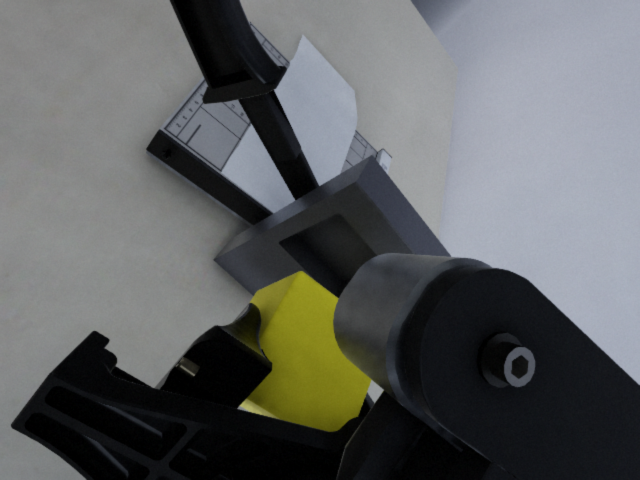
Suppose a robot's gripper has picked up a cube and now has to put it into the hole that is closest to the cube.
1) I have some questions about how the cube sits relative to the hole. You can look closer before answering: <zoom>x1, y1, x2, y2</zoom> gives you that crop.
<zoom>160, 130, 500, 470</zoom>
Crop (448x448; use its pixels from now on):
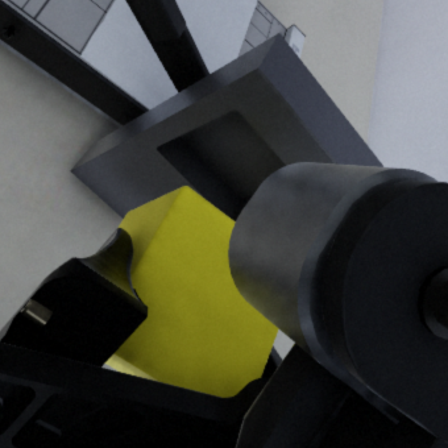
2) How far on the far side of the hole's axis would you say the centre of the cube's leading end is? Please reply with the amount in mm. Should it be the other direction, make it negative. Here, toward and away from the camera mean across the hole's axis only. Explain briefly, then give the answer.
Leading end at (208, 237), hole at (232, 173)
Gap along the axis ≈ 40.9 mm
Pushed straight in, it lands at (241, 171)
Its miss has a component of 5.7 px toward the camera
Scale that way ≈ 1.22 px/mm
Offset = 5.7 / 1.22 = 4.7 mm
=> -4.7
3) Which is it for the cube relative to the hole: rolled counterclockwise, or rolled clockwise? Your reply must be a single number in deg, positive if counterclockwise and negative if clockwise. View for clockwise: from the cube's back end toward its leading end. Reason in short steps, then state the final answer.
Across its leading end, its midline runs from (153, 197) to (258, 274)
Matched to the hole, that would run from (158, 196) to (252, 274)
So it's rolled about 8° counterclockwise
=> 8
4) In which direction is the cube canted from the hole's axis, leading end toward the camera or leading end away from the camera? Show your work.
If it were straight, the cube would be seen about 61° from end-on
It's seen about 69° from end-on
Its back end leans 69 - 61 = 8° away from the camera, so its leading end points toward the camera
=> toward
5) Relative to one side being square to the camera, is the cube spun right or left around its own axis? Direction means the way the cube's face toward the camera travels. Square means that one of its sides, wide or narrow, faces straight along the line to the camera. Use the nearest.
right
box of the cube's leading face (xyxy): [128, 182, 302, 277]
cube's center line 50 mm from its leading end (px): (151, 348)
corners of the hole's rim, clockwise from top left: (154, 148), (236, 108), (317, 201), (229, 222)
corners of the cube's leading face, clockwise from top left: (128, 209), (186, 182), (302, 270), (223, 277)
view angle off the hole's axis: 53°
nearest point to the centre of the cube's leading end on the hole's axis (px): (198, 238)
